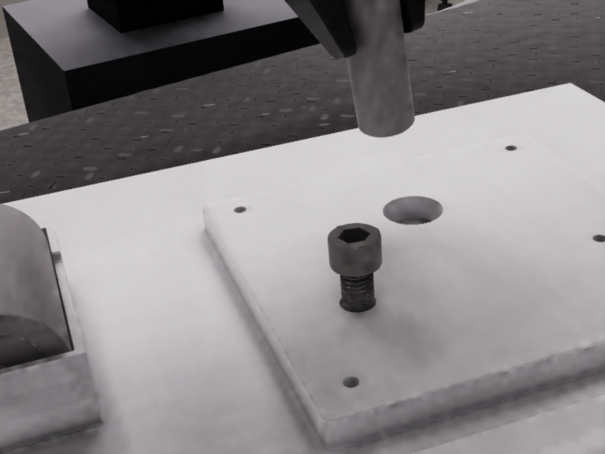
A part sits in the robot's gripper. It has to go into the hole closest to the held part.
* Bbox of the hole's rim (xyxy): [383, 195, 442, 224]

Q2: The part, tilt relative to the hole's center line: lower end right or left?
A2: Right
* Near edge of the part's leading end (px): (387, 138)
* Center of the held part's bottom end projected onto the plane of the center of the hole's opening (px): (389, 202)

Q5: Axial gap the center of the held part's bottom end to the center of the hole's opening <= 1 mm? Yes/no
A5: No

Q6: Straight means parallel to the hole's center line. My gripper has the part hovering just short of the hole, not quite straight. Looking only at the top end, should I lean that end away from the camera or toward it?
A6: Away from the camera.

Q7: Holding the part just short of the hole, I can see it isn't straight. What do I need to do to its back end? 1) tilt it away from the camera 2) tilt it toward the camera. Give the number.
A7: 1
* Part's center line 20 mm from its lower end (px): (377, 60)
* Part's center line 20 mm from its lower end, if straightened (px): (383, 54)

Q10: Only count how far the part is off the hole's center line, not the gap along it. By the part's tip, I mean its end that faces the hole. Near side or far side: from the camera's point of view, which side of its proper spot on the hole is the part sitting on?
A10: Far side
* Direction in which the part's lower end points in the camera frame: [0.18, 0.77, 0.61]
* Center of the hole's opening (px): (412, 209)
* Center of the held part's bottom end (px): (386, 122)
